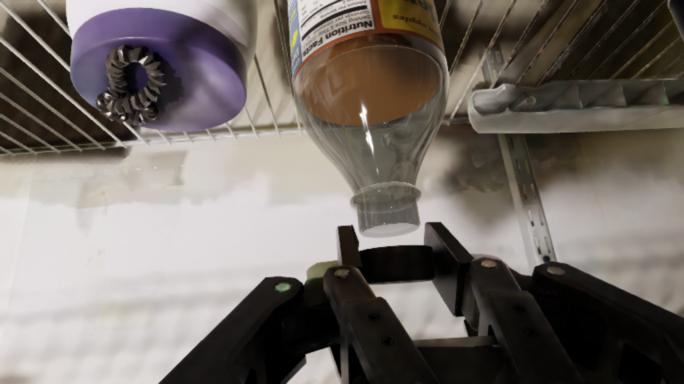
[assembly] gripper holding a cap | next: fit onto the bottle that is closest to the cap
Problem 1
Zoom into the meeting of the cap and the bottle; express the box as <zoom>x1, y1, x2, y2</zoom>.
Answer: <zoom>340, 190, 470, 320</zoom>
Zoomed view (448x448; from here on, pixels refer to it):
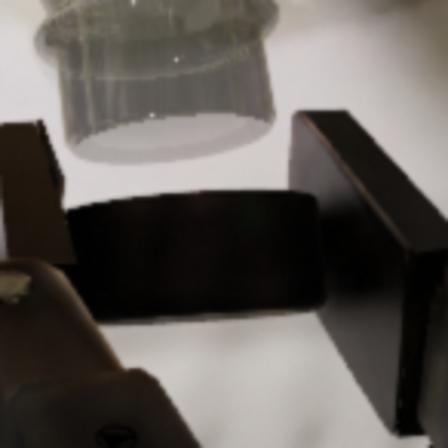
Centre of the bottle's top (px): (169, 142)
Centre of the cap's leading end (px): (185, 206)
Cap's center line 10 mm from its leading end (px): (193, 294)
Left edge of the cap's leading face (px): (56, 216)
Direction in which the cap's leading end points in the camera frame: [-0.06, -0.96, 0.26]
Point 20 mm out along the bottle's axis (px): (191, 317)
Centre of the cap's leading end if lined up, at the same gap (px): (177, 202)
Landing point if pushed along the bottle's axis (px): (178, 148)

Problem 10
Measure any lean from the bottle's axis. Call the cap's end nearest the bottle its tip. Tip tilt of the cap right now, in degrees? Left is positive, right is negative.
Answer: -2°

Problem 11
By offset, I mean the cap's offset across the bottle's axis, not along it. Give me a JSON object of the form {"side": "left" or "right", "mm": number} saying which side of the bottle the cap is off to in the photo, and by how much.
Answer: {"side": "right", "mm": 0.9}

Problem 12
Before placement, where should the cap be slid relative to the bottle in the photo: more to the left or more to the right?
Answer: It should be slid more to the left.

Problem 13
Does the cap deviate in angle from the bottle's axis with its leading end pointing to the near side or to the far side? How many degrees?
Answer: 4° to the near side

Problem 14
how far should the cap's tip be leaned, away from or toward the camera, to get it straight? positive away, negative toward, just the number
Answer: +4°

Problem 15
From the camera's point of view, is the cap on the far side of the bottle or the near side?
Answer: The far side
